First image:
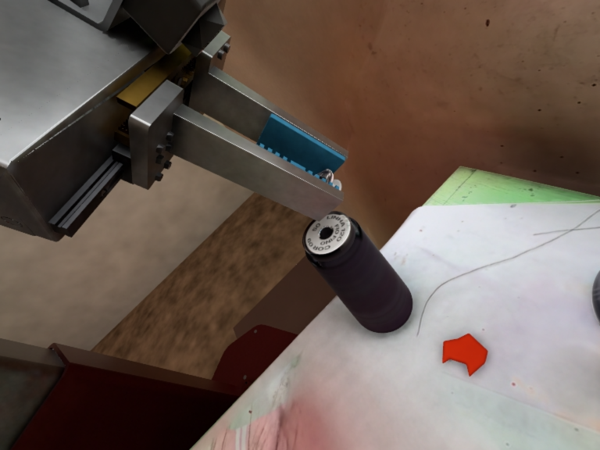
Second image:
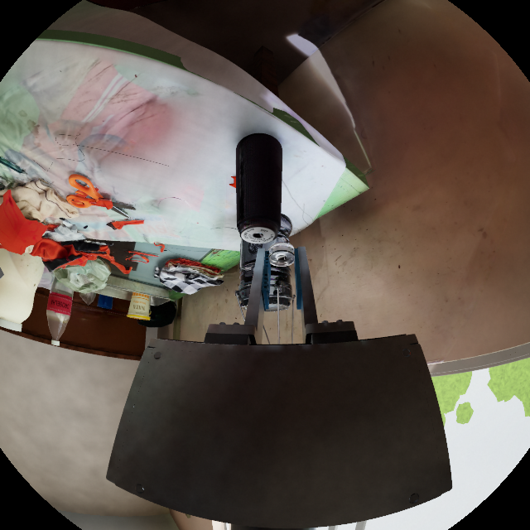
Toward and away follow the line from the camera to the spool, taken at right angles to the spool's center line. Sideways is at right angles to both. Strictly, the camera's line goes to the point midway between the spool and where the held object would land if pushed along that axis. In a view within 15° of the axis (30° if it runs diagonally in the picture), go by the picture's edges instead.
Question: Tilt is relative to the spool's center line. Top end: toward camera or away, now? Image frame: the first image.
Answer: away
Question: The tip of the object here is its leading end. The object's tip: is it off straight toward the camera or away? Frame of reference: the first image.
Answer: Toward, by 7°.
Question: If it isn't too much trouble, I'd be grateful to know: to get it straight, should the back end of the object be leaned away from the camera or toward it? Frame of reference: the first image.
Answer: Toward
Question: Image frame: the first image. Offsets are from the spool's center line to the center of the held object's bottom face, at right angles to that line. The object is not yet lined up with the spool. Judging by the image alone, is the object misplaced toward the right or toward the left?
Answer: Toward the right
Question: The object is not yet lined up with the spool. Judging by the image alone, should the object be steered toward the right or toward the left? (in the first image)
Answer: Toward the left
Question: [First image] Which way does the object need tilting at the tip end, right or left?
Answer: Left
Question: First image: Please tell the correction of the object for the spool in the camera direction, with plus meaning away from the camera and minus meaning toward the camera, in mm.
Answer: -12.6 mm
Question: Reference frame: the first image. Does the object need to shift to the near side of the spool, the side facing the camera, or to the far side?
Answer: near
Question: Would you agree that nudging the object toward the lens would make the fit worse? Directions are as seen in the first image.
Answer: No
